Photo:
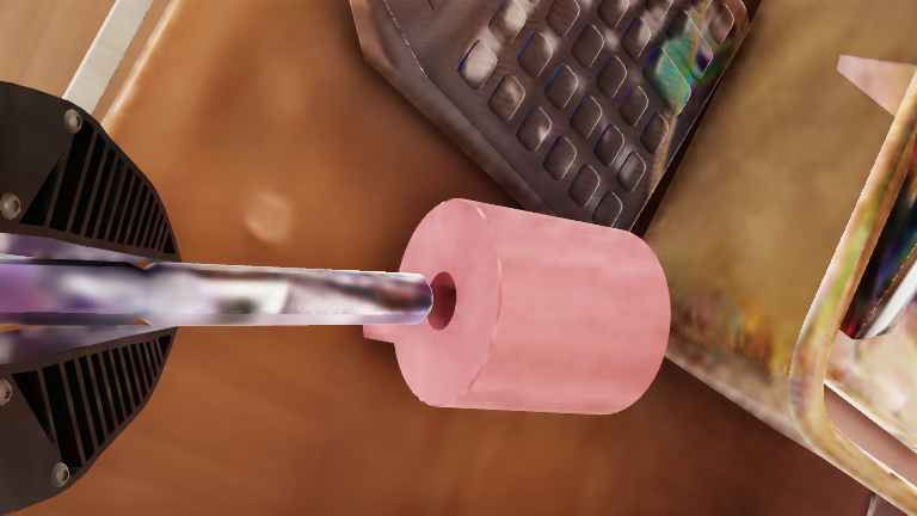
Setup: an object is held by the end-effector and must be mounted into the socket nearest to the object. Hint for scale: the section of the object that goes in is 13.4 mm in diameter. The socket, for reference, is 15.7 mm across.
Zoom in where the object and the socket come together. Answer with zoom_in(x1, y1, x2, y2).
zoom_in(250, 160, 520, 430)
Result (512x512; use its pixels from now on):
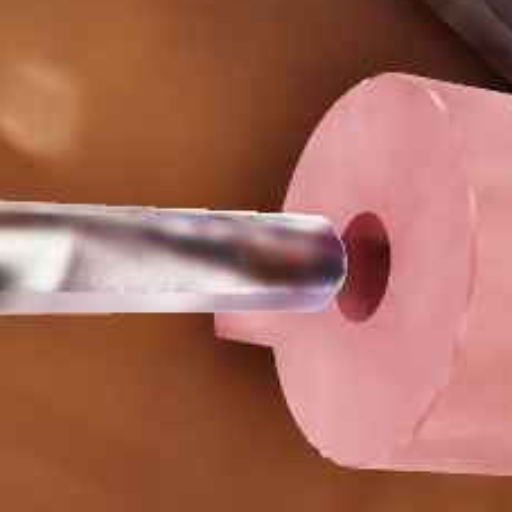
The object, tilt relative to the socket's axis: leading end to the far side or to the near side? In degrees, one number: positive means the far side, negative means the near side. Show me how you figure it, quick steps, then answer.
Leading end at [331, 263]
30 mm back along its center line: [128, 259]
If it were straight, that would be at [128, 238]
The difference has a component of 1.6 px to the near side
At about 3.01 px/mm, that's 1.6 / 3.01 = 0.5 mm
Its tail end leans asin(0.5 / 30) = 1° that way, so its leading end points to the far side
Final answer: 1
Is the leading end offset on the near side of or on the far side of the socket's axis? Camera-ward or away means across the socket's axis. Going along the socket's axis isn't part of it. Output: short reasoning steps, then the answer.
Leading end at [331, 263], socket at [361, 267]
Gap along the axis ≈ 6.9 mm
Pushed straight in, it lands at [375, 268]
Its miss has a component of 13.9 px to the near side
Scale that way ≈ 3.62 px/mm
Offset = 13.9 / 3.62 = 3.8 mm
Final answer: Near side
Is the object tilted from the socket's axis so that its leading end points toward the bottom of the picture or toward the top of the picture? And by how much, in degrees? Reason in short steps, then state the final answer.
Leading end at [331, 263]
30 mm back along its center line: [128, 259]
If it were straight, that would be at [128, 238]
The difference has a component of 20.9 px toward the bottom of the picture
At about 7.88 px/mm, that's 20.9 / 7.88 = 2.7 mm
Its tail end leans asin(2.7 / 30) = 5° that way, so its leading end points toward the top of the picture
Final answer: Up, 5°
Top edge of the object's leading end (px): [333, 223]
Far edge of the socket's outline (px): [333, 264]
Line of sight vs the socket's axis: 60°
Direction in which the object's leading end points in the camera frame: [0.84, 0.04, 0.53]
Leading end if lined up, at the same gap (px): [318, 262]
